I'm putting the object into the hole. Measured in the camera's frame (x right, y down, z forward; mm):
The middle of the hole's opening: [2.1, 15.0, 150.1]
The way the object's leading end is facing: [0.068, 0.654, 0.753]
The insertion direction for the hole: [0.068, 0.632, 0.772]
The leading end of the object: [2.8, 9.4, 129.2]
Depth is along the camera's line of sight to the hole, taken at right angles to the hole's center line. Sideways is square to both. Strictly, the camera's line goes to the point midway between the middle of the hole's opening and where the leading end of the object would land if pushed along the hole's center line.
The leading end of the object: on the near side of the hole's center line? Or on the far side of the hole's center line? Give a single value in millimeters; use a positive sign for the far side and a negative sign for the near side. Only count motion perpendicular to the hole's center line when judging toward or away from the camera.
-9
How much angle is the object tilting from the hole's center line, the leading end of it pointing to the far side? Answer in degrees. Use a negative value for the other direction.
-1.7
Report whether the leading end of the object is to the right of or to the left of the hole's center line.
right
